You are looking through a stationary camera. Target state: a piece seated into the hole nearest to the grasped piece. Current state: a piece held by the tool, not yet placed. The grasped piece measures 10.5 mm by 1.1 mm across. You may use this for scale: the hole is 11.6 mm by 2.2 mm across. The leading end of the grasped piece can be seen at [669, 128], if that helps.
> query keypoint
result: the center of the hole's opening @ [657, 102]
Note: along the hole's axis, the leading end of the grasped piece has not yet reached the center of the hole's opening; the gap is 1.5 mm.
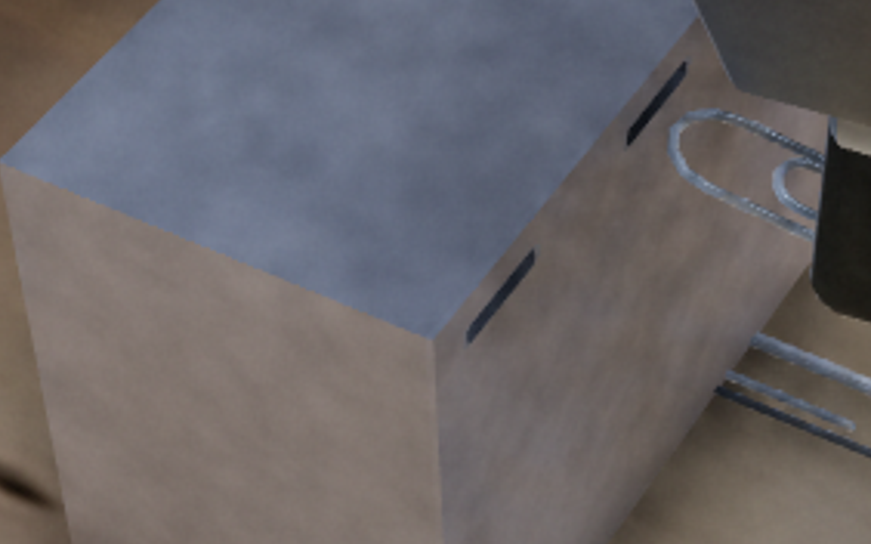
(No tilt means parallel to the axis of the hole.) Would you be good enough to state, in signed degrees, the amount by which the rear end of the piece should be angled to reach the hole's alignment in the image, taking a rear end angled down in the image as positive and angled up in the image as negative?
-4°

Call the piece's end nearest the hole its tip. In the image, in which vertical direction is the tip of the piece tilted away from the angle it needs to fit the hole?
Up

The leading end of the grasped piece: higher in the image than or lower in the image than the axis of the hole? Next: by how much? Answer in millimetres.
Lower, 2 mm

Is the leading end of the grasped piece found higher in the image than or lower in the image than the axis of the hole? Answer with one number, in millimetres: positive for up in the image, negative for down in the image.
-2

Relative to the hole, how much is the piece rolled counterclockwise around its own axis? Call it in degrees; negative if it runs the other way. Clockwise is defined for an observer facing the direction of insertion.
-1

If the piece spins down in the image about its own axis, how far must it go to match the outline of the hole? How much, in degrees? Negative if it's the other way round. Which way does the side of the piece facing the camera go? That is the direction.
1

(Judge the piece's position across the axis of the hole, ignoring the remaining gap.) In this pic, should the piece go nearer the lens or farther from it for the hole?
Nearer

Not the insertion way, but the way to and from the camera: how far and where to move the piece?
1 mm closer to the camera

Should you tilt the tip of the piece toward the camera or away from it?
away

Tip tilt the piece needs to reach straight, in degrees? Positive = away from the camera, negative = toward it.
+16°

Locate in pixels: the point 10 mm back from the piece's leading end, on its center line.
[769, 175]

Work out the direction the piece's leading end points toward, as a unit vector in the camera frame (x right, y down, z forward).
[-0.91, -0.42, -0.03]

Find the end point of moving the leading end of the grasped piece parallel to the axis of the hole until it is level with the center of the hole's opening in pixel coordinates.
[655, 122]
